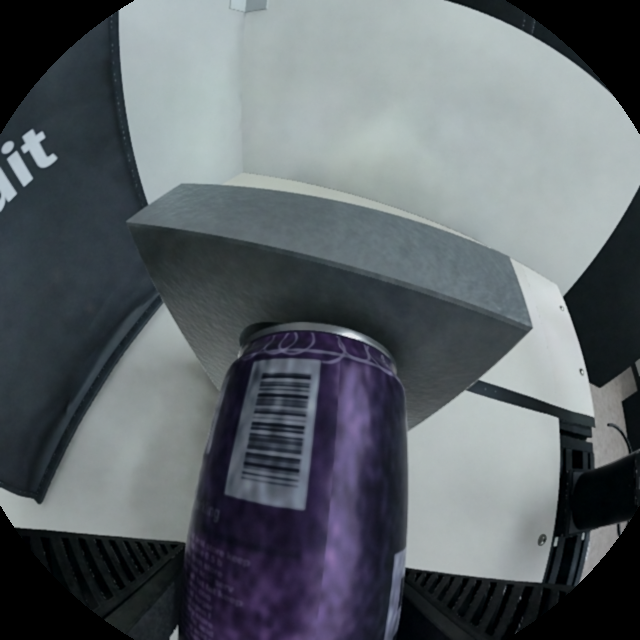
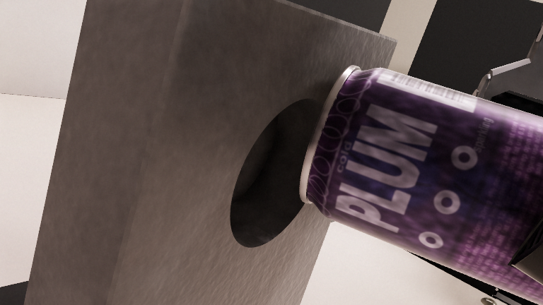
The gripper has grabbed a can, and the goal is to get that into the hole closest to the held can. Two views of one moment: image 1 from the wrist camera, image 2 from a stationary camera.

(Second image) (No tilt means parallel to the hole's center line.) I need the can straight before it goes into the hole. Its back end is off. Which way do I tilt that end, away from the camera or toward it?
Toward the camera.
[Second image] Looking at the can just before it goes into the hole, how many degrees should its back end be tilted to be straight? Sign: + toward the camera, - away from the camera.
+12°
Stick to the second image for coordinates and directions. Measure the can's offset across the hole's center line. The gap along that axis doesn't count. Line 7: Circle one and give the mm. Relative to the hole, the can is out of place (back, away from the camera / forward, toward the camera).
Back, away from the camera, 2 mm
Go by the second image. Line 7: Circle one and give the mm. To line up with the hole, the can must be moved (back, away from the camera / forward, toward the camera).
Forward, toward the camera, 2 mm
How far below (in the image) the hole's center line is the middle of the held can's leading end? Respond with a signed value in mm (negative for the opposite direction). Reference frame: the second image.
-20
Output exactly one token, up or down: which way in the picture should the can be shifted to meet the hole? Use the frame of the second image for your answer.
down
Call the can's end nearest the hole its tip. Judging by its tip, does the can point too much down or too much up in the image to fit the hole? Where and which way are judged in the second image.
down
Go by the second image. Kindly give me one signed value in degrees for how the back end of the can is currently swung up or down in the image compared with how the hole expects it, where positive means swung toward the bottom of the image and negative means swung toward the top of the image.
-5°
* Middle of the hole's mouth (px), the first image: (303, 370)
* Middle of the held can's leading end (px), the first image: (316, 369)
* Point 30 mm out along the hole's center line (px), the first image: (275, 435)
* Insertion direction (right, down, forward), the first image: [0.32, -0.73, 0.60]
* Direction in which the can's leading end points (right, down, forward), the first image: [0.09, -0.76, 0.64]
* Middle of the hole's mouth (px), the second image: (284, 175)
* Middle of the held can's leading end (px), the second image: (327, 133)
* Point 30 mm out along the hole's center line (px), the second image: (354, 211)
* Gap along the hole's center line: 7 mm
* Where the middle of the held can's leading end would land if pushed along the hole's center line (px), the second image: (310, 126)
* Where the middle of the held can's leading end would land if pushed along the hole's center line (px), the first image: (323, 352)
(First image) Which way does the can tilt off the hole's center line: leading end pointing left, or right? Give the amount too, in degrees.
Left, 13 degrees
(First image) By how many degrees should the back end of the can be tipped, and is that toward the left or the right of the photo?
13°, toward the left.
